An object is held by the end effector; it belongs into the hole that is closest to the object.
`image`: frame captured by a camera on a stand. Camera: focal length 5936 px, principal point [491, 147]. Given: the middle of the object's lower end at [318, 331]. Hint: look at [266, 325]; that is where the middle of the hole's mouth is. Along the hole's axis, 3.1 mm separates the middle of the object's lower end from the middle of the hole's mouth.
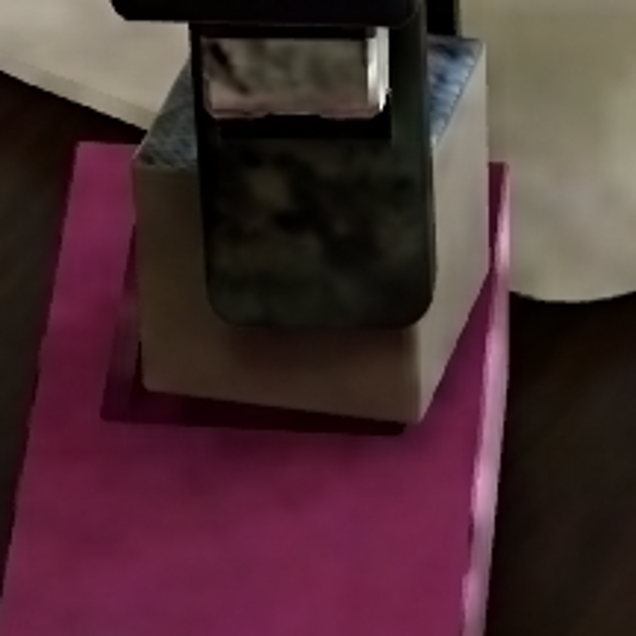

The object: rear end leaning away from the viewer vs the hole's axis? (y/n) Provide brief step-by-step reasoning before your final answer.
If it were straight, the object would be seen about 44° from end-on
It's seen about 54° from end-on
Its rear end leans 54 - 44 = 10° away from the viewer, so its bottom points toward the viewer
Answer: Yes

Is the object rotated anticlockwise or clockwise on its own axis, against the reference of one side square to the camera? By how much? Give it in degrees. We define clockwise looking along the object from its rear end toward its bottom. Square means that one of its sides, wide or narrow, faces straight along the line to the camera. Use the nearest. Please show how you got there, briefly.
Across its bottom, its midline runs from [181, 314] to [458, 348]
Square to the camera, that would run from [175, 340] to [462, 322]
So it's rolled about 18° clockwise
Answer: 18° clockwise

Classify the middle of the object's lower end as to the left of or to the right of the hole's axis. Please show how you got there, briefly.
Bottom at [318, 331], hole at [266, 325]
Gap along the axis ≈ 3.1 mm
Pushed straight in, it lands at [319, 353]
Its miss has a component of 52.0 px to the right
Scale that way ≈ 9.99 px/mm
Offset = 52.0 / 9.99 = 5.2 mm
Answer: Right

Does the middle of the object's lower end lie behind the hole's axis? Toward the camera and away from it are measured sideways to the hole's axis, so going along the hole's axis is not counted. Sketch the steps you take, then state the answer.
Bottom at [318, 331], hole at [266, 325]
Gap along the axis ≈ 3.1 mm
Pushed straight in, it lands at [319, 353]
Its miss has a component of 29.8 px toward the viewer
Scale that way ≈ 7.22 px/mm
Offset = 29.8 / 7.22 = 4.1 mm
Answer: No

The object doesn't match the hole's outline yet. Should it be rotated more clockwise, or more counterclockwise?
It should be rotated more counterclockwise.

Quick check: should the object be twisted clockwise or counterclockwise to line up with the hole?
counterclockwise

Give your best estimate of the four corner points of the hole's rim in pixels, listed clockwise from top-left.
[131, 216], [428, 231], [406, 437], [99, 421]

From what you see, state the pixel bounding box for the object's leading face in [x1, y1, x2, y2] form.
[141, 237, 491, 429]

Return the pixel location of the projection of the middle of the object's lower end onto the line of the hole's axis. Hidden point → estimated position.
[265, 303]
